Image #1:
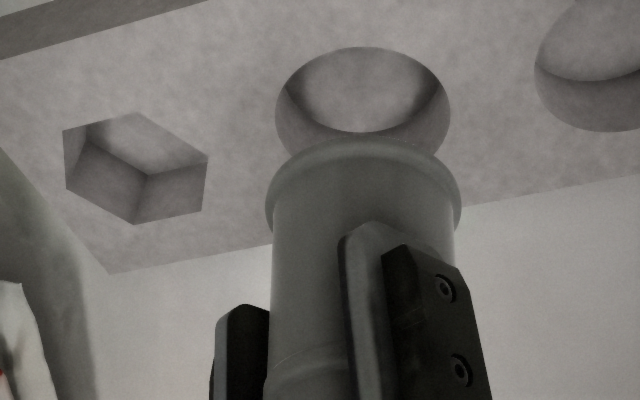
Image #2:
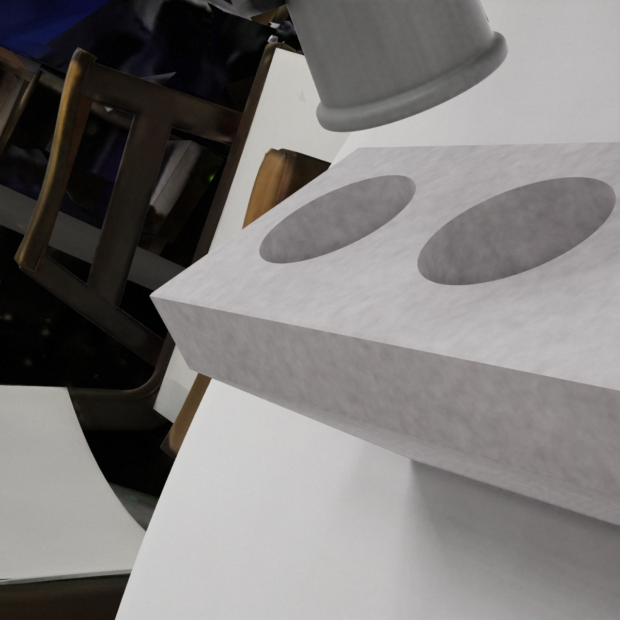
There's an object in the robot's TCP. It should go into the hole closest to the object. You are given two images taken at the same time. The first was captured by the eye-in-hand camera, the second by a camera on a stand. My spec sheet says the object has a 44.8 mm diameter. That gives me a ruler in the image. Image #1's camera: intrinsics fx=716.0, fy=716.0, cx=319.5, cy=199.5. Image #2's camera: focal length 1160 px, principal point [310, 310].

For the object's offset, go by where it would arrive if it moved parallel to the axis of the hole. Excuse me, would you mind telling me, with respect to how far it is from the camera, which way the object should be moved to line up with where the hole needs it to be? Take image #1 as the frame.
Farther from the camera
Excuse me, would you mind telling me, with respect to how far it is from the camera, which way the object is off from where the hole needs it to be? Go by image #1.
Too near the camera
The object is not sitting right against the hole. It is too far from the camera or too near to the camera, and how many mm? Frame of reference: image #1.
Too near to the camera, by 9.9 mm.
